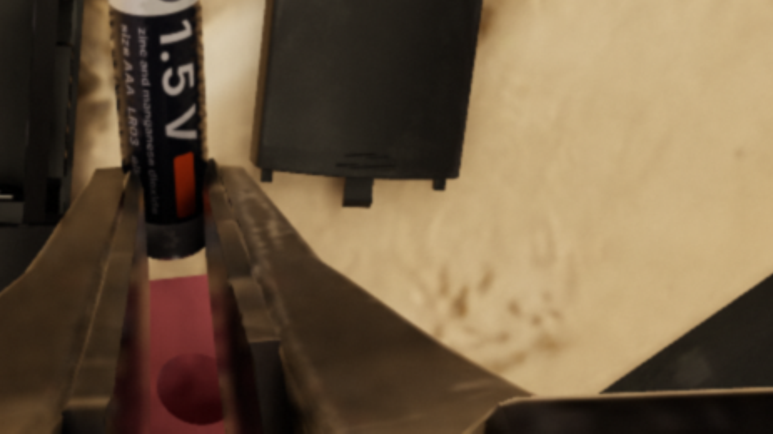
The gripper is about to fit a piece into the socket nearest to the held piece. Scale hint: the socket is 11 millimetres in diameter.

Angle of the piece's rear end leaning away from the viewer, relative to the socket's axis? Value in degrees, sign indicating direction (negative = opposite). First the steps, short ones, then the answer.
If it were straight, the piece would be seen about 41° from end-on
It's seen about 53° from end-on
Its rear end leans 53 - 41 = 12° away from the viewer, so its leading end points toward the viewer
So: +12

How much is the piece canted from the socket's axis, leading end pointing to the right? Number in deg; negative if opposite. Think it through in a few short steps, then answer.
Leading end at (169, 236)
30 mm back along its center line: (155, 18)
If it were straight, that would be at (213, 56)
The difference has a component of 68.7 px to the left
At about 9.19 px/mm, that's 68.7 / 9.19 = 7.5 mm
Its rear end leans asin(7.5 / 30) = 14° that way, so its leading end points to the right
So: +14

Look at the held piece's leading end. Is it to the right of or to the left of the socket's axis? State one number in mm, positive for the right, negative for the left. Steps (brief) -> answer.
Leading end at (169, 236), socket at (197, 388)
Gap along the axis ≈ 24.1 mm
Pushed straight in, it lands at (142, 349)
Its miss has a component of 62.8 px to the left
Scale that way ≈ 7.44 px/mm
Offset = 62.8 / 7.44 = 8.4 mm
So: -8.4

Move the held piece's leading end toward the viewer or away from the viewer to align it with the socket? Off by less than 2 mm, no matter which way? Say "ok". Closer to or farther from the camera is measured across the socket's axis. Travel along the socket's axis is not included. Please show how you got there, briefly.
Leading end at (169, 236), socket at (197, 388)
Gap along the axis ≈ 24.1 mm
Pushed straight in, it lands at (142, 349)
Its miss has a component of 22.3 px away from the viewer
Scale that way ≈ 6.24 px/mm
Offset = 22.3 / 6.24 = 3.6 mm
So: toward

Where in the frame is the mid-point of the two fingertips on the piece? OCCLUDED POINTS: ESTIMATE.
(164, 158)

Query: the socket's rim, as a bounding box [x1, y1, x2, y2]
[156, 353, 237, 425]

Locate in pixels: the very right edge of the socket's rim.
(237, 400)

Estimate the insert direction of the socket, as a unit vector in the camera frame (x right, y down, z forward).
[-0.14, 0.73, 0.67]

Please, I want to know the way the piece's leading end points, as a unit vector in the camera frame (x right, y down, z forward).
[0.06, 0.87, 0.48]

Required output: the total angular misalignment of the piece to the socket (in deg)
18
